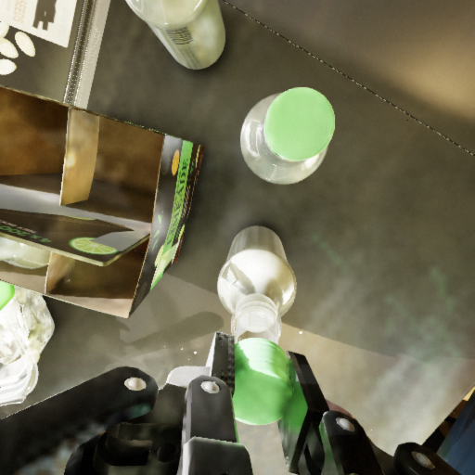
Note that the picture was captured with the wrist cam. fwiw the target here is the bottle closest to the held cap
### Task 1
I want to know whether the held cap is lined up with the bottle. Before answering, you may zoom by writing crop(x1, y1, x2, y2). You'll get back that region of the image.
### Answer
crop(190, 310, 310, 430)
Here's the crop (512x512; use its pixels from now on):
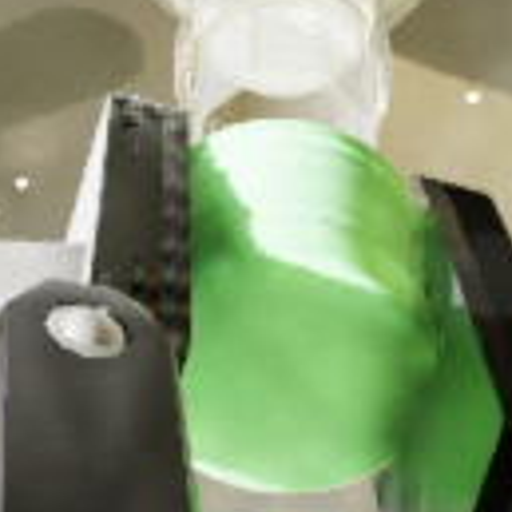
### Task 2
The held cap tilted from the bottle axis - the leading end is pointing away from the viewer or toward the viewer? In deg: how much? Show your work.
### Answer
If it were straight, the held cap would be seen about 35° from end-on
It's seen about 41° from end-on
Its tail end leans 41 - 35 = 6° away from the viewer, so its leading end points toward the viewer
Answer: toward, 6 degrees
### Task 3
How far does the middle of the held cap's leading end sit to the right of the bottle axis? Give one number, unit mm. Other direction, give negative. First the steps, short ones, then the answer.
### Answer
Leading end at (282, 230), bottle at (281, 153)
Gap along the axis ≈ 12.6 mm
Pushed straight on, it lands at (283, 154)
Its miss has a component of 1.7 px to the right
Scale that way ≈ 9.86 px/mm
Offset = 1.7 / 9.86 = 0.2 mm
Answer: +0.2
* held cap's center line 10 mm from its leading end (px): (282, 312)
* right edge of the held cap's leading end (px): (419, 234)
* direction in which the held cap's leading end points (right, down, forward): [0.05, -0.33, 0.94]
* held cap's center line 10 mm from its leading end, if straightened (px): (282, 301)
